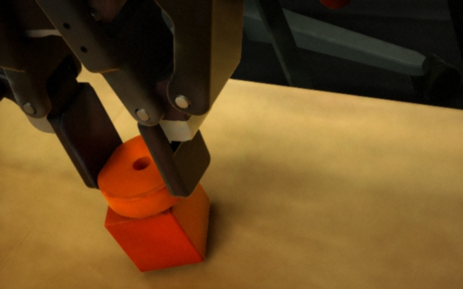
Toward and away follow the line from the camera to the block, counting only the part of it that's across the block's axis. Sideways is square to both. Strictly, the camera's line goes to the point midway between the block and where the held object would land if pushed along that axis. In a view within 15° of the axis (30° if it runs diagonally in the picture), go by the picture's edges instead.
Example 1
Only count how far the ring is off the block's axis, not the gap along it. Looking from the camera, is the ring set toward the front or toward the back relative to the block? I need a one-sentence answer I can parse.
It is set toward the front.
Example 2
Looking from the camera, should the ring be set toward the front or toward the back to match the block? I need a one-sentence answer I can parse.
It should be set toward the back.
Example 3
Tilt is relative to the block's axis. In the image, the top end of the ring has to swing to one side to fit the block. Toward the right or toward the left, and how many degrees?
Toward the left, 4°
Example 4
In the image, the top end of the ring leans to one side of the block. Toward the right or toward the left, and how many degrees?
Toward the right, 4°
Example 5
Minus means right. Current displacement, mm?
-4.1 mm
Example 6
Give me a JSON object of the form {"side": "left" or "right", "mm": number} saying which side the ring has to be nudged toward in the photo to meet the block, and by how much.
{"side": "left", "mm": 4.1}
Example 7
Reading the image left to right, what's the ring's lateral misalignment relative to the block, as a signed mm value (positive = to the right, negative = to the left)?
+4.1 mm
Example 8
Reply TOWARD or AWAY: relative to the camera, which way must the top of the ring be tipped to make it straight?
TOWARD
